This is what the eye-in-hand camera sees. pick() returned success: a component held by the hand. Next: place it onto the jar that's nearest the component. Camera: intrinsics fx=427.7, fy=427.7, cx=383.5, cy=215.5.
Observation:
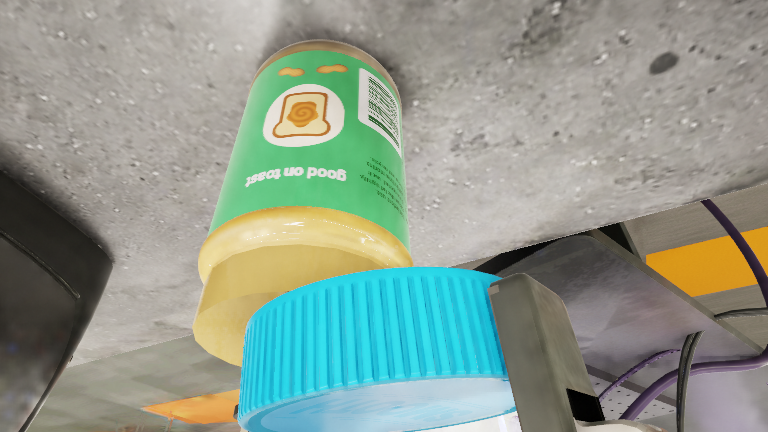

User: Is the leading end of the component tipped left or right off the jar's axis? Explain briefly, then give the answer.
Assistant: Leading end at (389, 329)
20 mm back along its center line: (398, 412)
If it were straight, that would be at (391, 410)
The difference has a component of 7.3 px right
At about 4.26 px/mm, that's 7.3 / 4.26 = 1.7 mm
Its tail end leans asin(1.7 / 20) = 5° that way, so its leading end points left
So: left
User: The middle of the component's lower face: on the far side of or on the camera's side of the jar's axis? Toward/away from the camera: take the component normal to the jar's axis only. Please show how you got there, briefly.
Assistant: Leading end at (389, 329), jar at (302, 341)
Gap along the axis ≈ 7.8 mm
Pushed straight on, it lands at (388, 302)
Its miss has a component of 41.5 px towards the camera
Scale that way ≈ 1.46 px/mm
Offset = 41.5 / 1.46 = 28.4 mm
So: camera's side
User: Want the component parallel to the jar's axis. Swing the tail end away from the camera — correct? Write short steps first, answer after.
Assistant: If it were straight, the component would be seen about 66° from end-on
It's seen about 71° from end-on
Its tail end leans 71 - 66 = 5° away from the camera, so its leading end points towards the camera
So: no
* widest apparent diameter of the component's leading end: 283 px
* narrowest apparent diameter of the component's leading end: 97 px
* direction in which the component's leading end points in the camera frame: [-0.10, -0.83, 0.55]
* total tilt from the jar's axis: 7°
